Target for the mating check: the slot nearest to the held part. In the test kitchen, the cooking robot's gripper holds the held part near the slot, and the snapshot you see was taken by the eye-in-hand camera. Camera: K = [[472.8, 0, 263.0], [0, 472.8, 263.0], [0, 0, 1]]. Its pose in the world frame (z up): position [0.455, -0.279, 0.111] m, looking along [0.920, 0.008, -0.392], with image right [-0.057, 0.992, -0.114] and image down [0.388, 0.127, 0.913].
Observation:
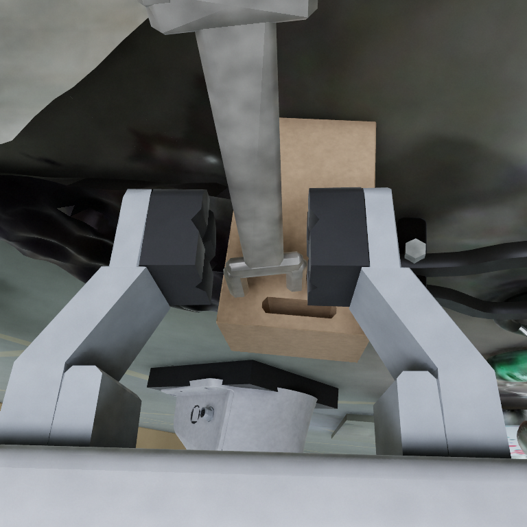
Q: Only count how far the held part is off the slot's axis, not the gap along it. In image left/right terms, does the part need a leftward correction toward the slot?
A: No
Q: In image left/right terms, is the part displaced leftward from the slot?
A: Yes
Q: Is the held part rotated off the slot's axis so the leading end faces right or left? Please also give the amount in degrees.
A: left, 0.7°
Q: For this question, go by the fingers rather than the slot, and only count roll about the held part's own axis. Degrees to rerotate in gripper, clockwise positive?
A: +6.7°
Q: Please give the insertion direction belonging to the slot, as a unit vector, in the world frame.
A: [0.99, 0.12, 0.00]
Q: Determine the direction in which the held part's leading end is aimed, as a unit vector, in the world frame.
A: [0.99, 0.11, 0.01]
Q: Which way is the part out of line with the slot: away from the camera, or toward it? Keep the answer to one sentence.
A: It is out of line away from the camera.
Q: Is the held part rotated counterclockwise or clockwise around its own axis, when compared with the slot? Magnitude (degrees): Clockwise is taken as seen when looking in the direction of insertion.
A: counterclockwise, 11.4°
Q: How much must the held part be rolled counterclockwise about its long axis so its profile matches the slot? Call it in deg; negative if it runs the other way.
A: -11.4
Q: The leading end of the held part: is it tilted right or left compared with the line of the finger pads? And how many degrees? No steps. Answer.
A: right, 0.1°
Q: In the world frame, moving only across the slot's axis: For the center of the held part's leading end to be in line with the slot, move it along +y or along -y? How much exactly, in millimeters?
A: +y, 8.4 mm
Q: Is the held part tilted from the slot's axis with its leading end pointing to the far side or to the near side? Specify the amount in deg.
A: near side, 0.5°
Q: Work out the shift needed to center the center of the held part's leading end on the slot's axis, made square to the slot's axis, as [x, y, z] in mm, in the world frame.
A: [-1.0, 8.4, 0.5]
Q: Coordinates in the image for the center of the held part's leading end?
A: (267, 289)
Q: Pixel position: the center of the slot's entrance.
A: (299, 307)
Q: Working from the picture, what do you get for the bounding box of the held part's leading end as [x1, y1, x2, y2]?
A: [230, 280, 305, 298]
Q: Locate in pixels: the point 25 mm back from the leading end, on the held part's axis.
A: (262, 248)
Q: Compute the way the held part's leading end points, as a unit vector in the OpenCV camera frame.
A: [0.05, 0.41, 0.91]
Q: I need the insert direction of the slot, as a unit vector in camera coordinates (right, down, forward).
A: [0.06, 0.40, 0.91]
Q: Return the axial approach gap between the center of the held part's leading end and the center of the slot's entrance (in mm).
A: 11.3 mm
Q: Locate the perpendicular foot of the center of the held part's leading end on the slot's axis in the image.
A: (299, 294)
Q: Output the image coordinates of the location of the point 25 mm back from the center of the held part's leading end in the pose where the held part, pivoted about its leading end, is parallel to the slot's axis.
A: (261, 249)
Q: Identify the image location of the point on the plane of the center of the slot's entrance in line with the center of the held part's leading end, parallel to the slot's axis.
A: (270, 303)
